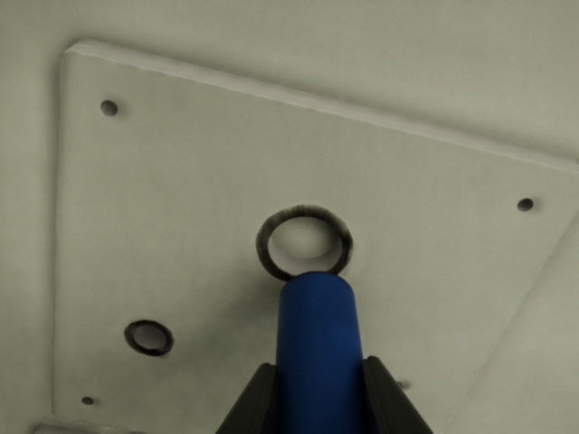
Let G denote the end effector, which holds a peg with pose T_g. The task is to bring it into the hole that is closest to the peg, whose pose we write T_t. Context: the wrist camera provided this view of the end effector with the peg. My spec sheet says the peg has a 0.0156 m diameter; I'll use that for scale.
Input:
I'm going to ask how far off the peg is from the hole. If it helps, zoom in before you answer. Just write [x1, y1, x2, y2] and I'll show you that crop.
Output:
[140, 84, 490, 434]
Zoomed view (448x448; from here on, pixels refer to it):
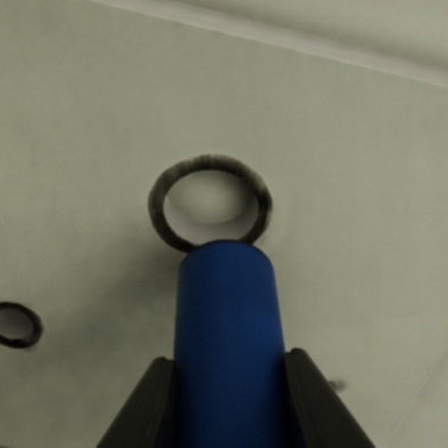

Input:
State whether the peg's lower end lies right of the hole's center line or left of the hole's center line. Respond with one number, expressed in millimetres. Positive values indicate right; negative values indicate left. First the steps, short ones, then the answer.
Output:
Leading end at [225, 276], hole at [210, 210]
Gap along the axis ≈ 16.4 mm
Pushed straight in, it lands at [224, 217]
Its miss has a component of 13.2 px right
Scale that way ≈ 5.54 px/mm
Offset = 13.2 / 5.54 = 2.4 mm
=> +2.4

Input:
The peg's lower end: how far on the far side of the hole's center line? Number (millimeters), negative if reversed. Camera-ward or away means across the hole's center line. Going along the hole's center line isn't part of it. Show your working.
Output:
Leading end at [225, 276], hole at [210, 210]
Gap along the axis ≈ 16.4 mm
Pushed straight in, it lands at [224, 217]
Its miss has a component of 7.0 px farther from the camera
Scale that way ≈ 4.53 px/mm
Offset = 7.0 / 4.53 = 1.5 mm
=> +1.5
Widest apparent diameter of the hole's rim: 96 px
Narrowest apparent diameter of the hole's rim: 78 px
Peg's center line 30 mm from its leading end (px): [232, 430]
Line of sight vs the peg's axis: 39°
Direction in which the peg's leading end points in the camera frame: [0.01, -0.51, 0.86]
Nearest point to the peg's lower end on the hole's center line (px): [210, 269]
